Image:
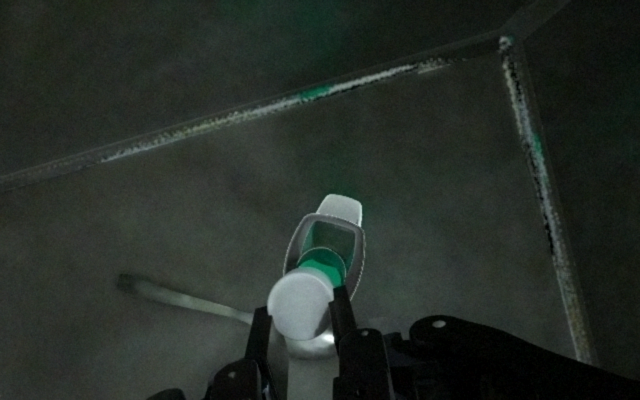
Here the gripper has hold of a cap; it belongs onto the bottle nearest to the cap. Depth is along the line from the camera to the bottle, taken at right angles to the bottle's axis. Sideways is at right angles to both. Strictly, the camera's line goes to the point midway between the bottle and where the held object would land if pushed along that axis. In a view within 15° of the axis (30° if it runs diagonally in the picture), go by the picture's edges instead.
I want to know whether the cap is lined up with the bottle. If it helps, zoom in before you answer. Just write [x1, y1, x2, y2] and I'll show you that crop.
[250, 230, 390, 370]
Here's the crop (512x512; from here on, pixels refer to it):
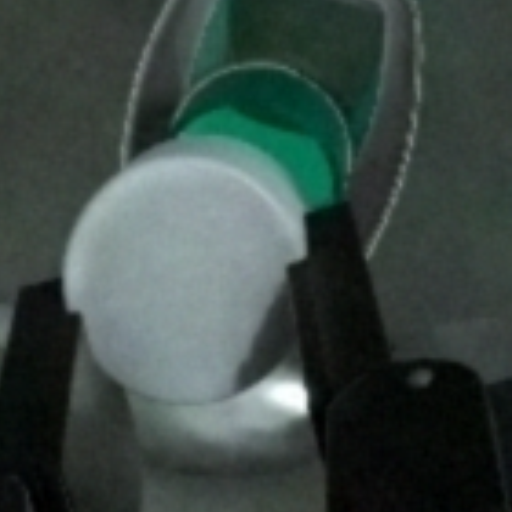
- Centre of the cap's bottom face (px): (205, 248)
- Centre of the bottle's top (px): (245, 191)
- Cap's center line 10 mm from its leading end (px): (193, 265)
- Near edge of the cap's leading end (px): (247, 142)
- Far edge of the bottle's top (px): (211, 279)
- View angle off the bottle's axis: 16 deg
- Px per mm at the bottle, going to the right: 9.6
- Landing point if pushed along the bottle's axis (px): (209, 237)
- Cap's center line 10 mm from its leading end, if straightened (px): (192, 279)

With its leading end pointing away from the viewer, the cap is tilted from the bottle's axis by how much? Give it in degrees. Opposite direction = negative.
7

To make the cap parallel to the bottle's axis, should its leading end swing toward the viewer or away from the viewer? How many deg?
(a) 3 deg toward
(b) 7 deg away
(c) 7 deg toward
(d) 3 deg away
c

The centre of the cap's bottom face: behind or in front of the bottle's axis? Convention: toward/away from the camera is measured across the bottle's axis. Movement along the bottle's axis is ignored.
Behind

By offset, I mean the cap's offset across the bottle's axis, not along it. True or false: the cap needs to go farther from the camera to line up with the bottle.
False

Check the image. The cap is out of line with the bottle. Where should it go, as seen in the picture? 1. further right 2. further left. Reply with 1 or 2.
1

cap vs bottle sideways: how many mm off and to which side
1.8 mm, left
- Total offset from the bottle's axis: 6.3 mm
